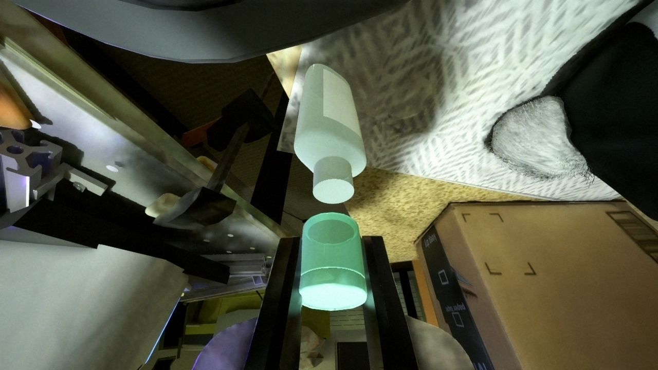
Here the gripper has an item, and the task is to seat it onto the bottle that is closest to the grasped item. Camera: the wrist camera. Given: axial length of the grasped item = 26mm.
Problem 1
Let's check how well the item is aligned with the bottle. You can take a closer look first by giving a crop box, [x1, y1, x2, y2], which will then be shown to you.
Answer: [240, 140, 450, 350]
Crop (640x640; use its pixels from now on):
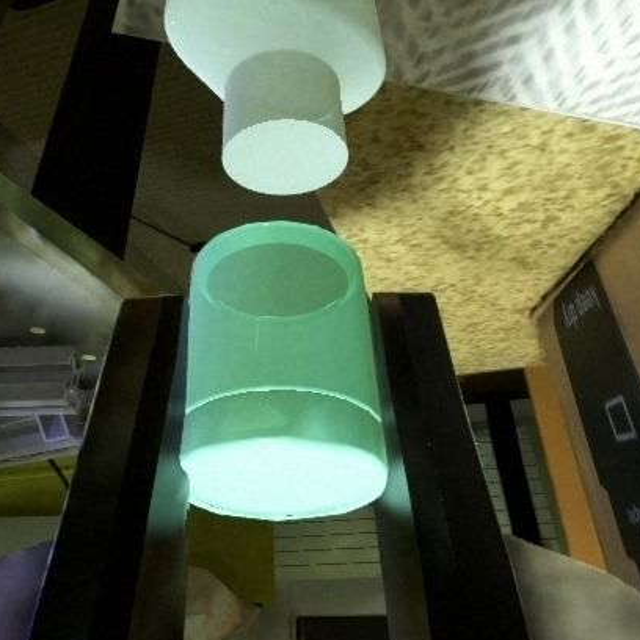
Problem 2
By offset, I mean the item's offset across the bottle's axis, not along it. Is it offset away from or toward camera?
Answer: Away
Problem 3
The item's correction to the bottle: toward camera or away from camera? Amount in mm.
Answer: Toward camera, 6.6 mm.
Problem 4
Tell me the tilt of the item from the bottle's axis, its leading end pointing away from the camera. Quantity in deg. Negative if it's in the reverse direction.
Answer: 10
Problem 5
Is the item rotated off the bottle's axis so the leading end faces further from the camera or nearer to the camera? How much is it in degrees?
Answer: Further, 10°
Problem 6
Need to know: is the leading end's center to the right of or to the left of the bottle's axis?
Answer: Left
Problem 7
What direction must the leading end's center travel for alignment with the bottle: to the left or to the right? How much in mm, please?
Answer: Right, 1.6 mm
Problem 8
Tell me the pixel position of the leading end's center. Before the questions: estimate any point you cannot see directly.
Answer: (277, 274)
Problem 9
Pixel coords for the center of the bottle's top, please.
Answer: (285, 160)
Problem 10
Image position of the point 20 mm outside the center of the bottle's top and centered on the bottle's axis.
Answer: (290, 296)
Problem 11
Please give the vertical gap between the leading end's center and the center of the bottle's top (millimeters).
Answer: 14.0 mm
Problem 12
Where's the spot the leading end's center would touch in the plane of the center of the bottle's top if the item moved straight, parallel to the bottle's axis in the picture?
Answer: (275, 187)
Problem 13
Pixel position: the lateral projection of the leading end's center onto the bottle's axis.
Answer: (288, 250)
